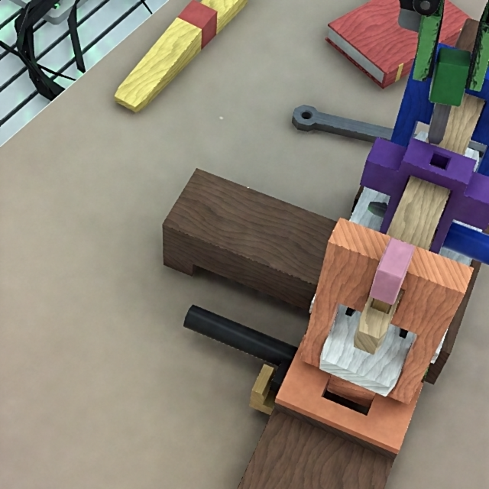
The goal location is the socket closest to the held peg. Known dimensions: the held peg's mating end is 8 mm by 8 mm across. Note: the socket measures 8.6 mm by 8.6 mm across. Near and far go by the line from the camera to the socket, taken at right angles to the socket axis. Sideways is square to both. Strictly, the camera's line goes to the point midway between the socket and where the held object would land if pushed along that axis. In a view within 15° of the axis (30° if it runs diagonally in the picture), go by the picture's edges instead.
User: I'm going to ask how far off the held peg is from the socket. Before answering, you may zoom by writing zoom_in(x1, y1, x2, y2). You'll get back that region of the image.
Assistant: zoom_in(389, 110, 489, 210)
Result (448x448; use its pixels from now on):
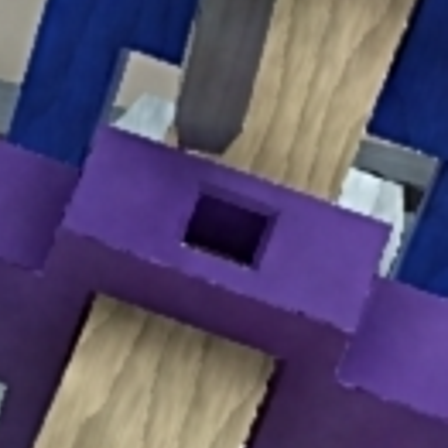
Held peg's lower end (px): (201, 141)
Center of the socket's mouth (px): (226, 224)
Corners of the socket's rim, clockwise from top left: (199, 183), (275, 210), (253, 266), (176, 239)
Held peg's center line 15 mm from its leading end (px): (227, 37)
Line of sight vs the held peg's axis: 54 deg
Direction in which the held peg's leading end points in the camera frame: [-0.05, 0.72, 0.69]
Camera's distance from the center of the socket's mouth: 48.6 cm
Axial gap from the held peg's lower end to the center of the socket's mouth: 4 mm
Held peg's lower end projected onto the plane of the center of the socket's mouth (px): (194, 161)
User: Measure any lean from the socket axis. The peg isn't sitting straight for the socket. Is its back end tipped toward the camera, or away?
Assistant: Away
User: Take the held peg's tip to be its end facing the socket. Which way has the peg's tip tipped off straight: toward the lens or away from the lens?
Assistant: Toward the lens, by 11°.
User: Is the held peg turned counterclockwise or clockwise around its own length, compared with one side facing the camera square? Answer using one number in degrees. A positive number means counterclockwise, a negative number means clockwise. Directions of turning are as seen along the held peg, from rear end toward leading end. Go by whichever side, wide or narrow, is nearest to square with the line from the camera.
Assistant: 5
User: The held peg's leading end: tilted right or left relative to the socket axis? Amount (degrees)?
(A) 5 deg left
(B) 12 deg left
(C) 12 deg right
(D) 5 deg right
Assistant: D
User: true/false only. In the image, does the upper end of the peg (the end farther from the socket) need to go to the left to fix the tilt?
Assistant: false
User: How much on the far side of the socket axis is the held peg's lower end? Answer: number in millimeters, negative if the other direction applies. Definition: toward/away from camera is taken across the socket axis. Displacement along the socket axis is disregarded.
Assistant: 8
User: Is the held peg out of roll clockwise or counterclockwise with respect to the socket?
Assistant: Counterclockwise
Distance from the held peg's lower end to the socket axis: 10 mm
